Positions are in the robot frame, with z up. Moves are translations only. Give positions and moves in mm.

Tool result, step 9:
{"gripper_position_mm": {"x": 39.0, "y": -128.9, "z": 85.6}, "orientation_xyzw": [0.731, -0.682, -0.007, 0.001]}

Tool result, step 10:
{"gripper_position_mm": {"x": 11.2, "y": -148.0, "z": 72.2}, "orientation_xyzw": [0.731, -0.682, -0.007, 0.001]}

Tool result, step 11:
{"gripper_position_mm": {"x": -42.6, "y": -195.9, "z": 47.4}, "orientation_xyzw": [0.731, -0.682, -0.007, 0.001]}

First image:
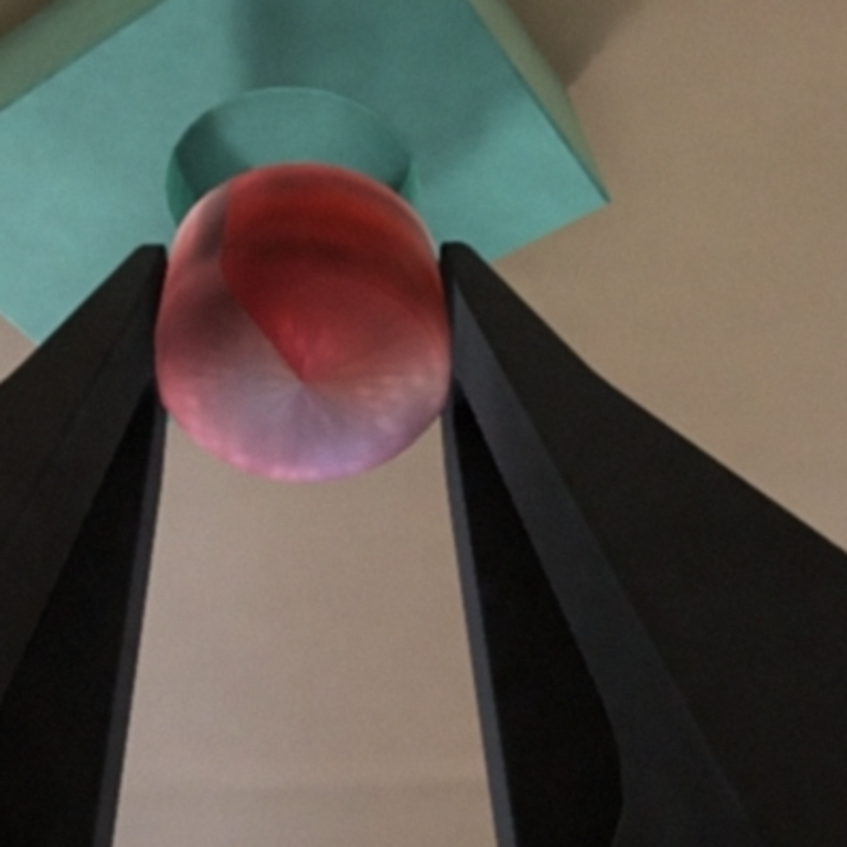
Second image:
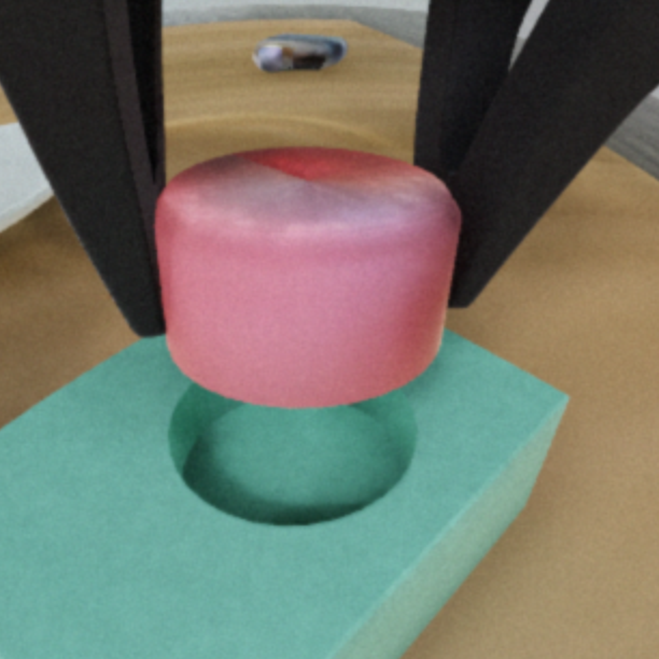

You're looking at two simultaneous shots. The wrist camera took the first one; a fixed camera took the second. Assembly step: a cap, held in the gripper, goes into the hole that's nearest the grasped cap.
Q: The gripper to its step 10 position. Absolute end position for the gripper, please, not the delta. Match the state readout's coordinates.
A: {"x": 11.2, "y": -148.0, "z": 72.2}
